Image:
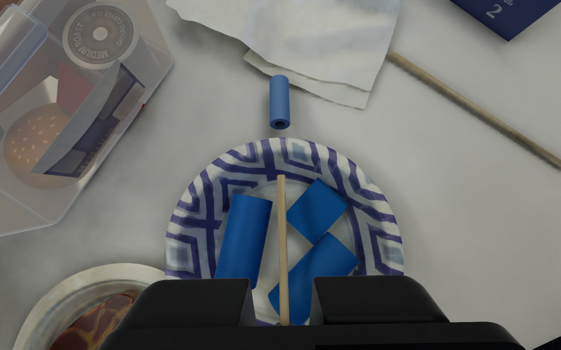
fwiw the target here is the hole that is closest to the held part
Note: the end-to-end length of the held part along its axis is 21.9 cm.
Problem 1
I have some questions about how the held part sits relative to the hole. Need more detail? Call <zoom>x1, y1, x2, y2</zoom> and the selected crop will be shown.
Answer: <zoom>210, 100, 340, 230</zoom>
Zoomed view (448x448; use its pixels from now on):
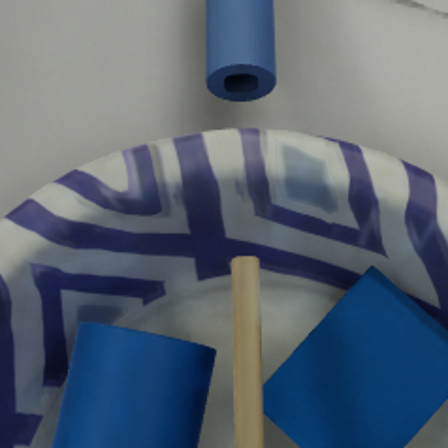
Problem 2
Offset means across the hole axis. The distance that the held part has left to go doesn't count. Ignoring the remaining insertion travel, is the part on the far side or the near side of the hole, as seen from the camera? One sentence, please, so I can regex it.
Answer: It is on the near side.
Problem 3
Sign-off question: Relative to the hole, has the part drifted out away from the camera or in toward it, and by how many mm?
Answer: In toward the camera, 3.3 mm
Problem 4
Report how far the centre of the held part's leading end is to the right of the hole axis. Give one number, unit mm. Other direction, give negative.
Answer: 0.1
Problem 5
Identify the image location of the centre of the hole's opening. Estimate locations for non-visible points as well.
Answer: (241, 83)
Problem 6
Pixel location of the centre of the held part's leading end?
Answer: (245, 260)
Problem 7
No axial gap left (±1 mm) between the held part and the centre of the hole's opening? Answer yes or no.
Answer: No
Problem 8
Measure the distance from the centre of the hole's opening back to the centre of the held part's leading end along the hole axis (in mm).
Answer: 40.9
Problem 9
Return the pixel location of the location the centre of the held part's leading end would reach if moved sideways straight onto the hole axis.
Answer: (245, 265)
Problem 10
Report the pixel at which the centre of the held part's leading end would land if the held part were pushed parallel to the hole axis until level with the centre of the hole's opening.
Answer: (241, 75)
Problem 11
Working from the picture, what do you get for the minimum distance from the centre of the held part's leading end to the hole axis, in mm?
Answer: 3.3
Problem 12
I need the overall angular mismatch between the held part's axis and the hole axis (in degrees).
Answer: 1
